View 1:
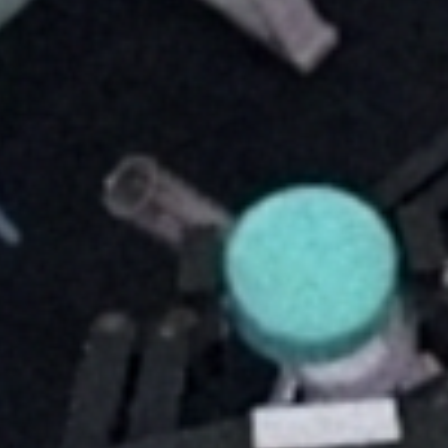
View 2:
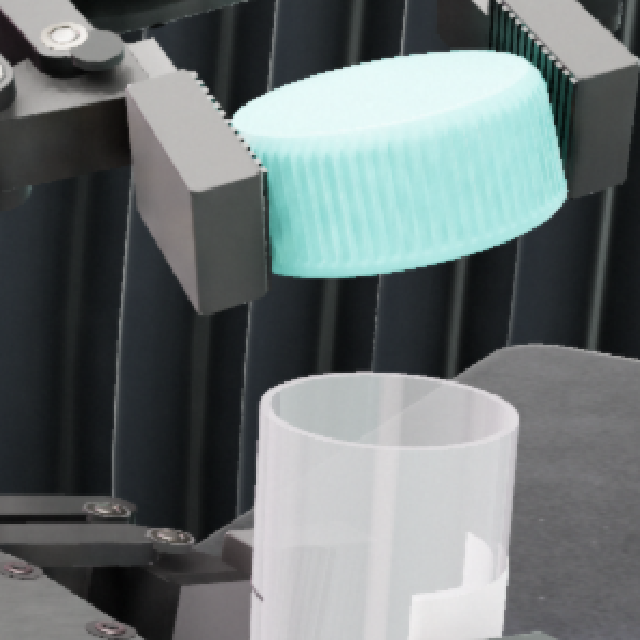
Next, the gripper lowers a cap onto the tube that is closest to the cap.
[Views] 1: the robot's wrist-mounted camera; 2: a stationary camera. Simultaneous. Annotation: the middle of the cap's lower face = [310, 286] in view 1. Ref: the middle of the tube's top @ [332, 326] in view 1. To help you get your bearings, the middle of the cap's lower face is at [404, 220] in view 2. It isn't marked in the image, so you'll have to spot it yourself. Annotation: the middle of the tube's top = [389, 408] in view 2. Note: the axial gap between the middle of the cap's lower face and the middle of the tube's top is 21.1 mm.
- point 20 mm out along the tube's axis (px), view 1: [310, 296]
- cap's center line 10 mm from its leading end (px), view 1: [310, 268]
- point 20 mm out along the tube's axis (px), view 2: [400, 226]
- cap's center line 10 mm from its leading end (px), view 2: [386, 127]
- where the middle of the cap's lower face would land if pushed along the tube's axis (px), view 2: [392, 413]
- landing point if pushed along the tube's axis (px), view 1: [333, 319]

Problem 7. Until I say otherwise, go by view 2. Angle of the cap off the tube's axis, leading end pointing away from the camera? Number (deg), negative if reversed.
+4

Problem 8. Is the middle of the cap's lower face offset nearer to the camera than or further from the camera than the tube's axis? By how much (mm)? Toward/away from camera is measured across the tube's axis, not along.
nearer, 1.7 mm

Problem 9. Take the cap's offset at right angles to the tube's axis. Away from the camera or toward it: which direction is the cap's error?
Toward the camera.

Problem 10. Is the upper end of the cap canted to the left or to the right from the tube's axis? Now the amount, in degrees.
left, 14 degrees

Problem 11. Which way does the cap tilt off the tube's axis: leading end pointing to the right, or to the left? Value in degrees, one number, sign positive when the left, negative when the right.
-14

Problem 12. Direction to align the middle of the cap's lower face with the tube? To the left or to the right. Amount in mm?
left, 0.3 mm
